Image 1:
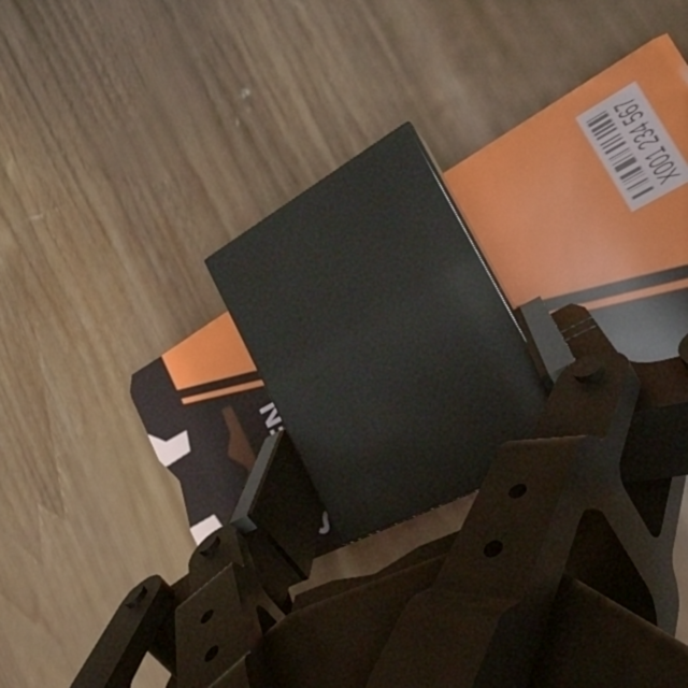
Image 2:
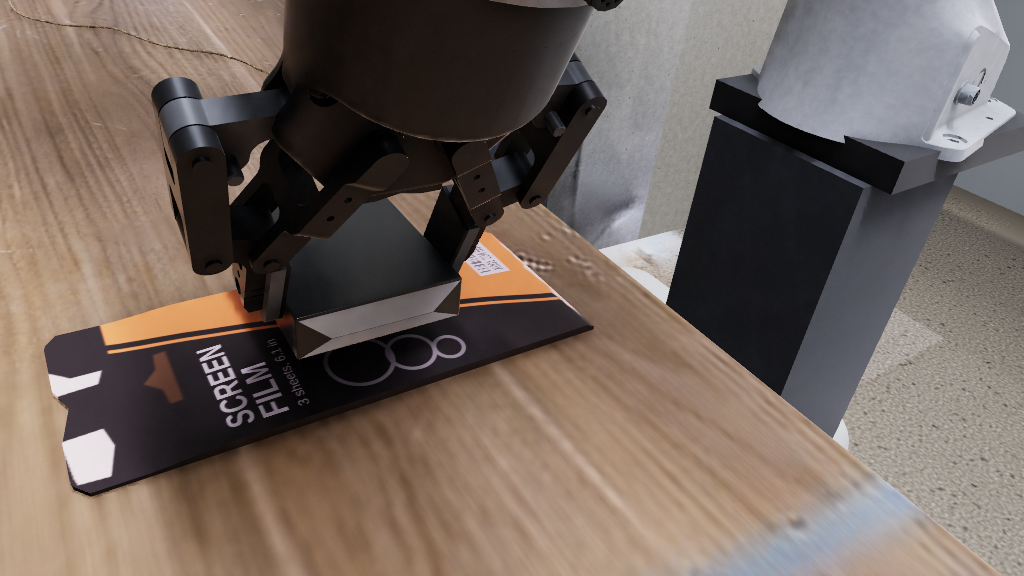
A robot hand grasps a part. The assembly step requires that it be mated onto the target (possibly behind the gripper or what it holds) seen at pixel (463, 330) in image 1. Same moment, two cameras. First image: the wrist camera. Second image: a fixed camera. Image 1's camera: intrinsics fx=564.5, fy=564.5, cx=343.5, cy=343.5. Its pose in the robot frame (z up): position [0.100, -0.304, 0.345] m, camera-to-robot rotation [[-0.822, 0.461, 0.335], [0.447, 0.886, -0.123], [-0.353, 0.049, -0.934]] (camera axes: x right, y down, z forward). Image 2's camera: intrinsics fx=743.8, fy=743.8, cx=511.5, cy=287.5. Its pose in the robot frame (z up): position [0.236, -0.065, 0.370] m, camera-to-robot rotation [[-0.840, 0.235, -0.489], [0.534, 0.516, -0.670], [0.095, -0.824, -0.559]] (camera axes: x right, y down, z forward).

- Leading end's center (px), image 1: [392, 338]
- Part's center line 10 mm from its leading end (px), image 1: [383, 340]
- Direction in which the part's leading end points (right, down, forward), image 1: [0.34, -0.06, 0.94]
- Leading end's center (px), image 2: [340, 277]
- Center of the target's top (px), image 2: [381, 312]
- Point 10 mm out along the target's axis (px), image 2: [381, 293]
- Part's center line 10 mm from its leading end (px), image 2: [340, 258]
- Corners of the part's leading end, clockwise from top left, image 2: [230, 243], [372, 215], [460, 315], [298, 361]
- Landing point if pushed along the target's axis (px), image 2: [342, 313]
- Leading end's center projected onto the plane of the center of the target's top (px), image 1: [409, 336]

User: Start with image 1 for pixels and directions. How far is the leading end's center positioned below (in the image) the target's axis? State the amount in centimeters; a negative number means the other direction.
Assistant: 0.19

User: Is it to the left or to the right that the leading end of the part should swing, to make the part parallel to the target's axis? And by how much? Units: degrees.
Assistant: 1 degree right

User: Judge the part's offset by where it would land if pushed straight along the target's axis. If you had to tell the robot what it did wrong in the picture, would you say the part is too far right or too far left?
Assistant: I'd say it's too far left.

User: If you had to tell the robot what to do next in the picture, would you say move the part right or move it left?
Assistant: I'd say move it right.

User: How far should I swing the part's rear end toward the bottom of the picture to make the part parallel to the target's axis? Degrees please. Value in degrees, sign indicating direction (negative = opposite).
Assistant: -1

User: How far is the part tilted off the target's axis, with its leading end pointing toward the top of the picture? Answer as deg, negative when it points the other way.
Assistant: 1
